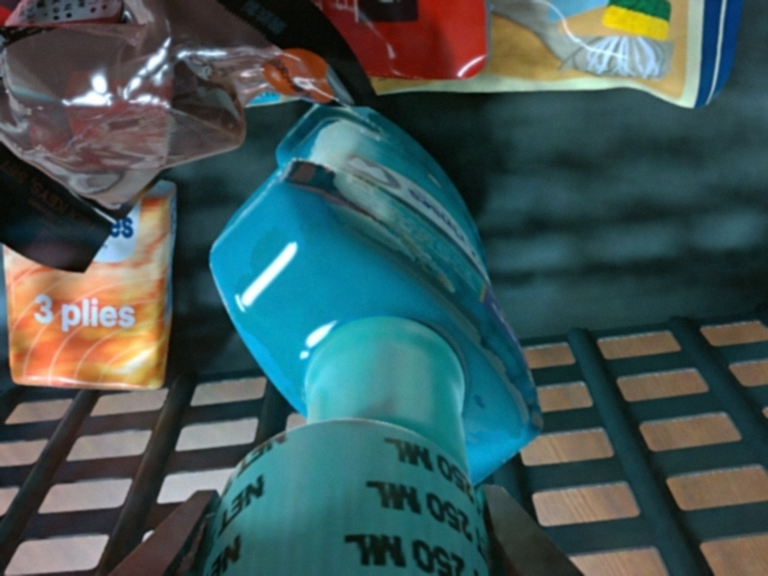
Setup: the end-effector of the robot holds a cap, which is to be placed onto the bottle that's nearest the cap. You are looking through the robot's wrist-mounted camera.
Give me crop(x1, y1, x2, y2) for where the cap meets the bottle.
crop(20, 106, 490, 576)
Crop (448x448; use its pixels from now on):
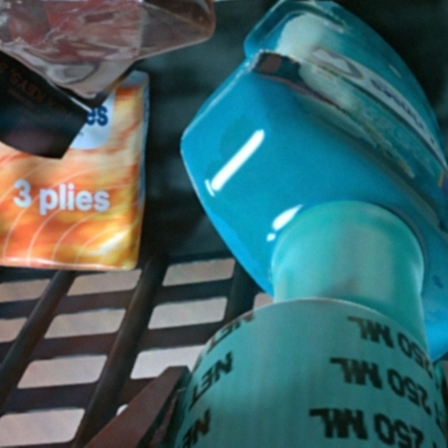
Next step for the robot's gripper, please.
Swing the cap's rear end 4 degrees closer to the camera, pivoting on its leading end. Move the cap 4.6 mm right and 1.6 mm farther from the camera. Then slide it straight on.
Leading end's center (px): [314, 391]
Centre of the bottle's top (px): [347, 374]
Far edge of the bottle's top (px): [344, 438]
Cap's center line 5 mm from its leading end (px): [313, 419]
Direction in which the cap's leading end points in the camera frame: [-0.02, -0.45, 0.89]
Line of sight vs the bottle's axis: 39 degrees
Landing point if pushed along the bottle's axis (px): [316, 364]
